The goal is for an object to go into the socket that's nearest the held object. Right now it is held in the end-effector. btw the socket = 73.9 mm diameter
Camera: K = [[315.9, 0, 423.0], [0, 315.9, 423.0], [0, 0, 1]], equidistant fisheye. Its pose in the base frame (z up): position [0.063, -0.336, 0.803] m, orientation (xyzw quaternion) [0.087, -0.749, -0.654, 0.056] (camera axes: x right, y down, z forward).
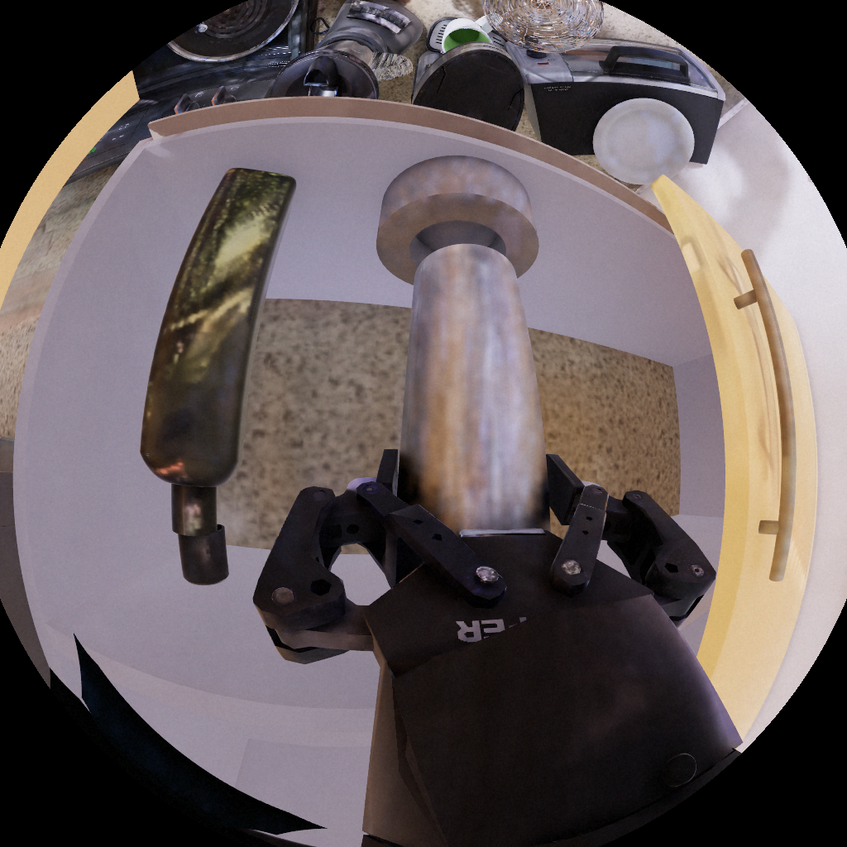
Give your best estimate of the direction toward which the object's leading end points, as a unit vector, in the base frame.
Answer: [-0.03, 0.18, -0.98]

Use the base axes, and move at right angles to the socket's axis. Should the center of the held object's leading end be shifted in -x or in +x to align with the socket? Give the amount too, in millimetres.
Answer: +x, 1.7 mm

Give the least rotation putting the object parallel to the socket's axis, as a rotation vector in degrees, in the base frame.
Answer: [-10, -2, 0]

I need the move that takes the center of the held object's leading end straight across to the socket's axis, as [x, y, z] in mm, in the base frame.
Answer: [1.7, 10.6, 0.0]

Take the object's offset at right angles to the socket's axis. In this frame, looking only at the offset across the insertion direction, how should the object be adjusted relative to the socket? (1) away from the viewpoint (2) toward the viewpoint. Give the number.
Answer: 1

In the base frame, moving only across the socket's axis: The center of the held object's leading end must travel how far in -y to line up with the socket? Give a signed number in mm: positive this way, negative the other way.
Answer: -10.6

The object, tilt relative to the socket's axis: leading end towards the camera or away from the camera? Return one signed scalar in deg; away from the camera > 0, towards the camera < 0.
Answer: 10.2

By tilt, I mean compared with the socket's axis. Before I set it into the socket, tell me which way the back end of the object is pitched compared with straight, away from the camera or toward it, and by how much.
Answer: Toward the camera by 10.2°

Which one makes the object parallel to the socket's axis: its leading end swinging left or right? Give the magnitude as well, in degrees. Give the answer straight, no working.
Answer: right, 1.4°

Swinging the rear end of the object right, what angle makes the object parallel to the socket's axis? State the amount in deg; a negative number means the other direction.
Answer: -1.4
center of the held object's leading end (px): [465, 281]
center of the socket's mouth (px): [457, 252]
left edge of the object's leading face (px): [414, 283]
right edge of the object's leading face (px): [515, 281]
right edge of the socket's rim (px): [505, 253]
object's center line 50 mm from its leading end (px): [469, 339]
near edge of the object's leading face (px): [464, 242]
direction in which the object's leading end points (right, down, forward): [0.03, -0.95, 0.31]
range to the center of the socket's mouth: 25.4 cm
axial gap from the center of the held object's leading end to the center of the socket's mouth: 33.8 mm
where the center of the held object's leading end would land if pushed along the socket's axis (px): [464, 245]
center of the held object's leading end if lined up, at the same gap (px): [458, 288]
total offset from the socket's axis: 10.7 mm
